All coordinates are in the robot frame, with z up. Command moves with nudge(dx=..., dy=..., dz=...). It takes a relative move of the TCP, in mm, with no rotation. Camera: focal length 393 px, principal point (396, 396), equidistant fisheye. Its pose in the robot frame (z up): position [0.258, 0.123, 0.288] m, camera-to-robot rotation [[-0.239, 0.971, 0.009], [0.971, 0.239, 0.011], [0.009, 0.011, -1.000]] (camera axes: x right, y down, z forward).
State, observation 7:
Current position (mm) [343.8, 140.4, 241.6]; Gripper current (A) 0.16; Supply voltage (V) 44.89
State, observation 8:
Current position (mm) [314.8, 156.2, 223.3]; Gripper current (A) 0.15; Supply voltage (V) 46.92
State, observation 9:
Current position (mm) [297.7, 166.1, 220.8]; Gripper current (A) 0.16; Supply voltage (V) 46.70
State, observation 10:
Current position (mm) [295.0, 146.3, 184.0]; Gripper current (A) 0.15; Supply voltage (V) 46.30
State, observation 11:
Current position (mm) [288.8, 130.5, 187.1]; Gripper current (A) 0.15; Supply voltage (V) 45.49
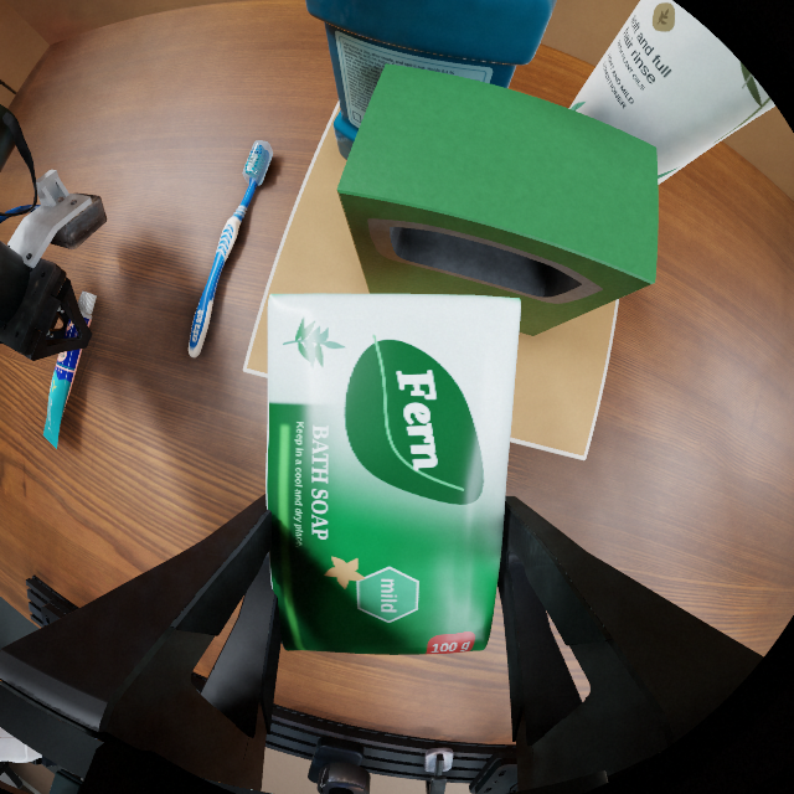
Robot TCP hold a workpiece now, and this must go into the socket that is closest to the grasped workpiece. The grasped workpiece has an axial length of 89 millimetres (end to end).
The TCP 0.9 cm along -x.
nudge(dx=-9.0, dy=0.0, dz=0.0)
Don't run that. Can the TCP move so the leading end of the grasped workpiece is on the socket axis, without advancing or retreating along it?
nudge(dx=0.0, dy=21.5, dz=-18.6)
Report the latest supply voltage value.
45.49 V
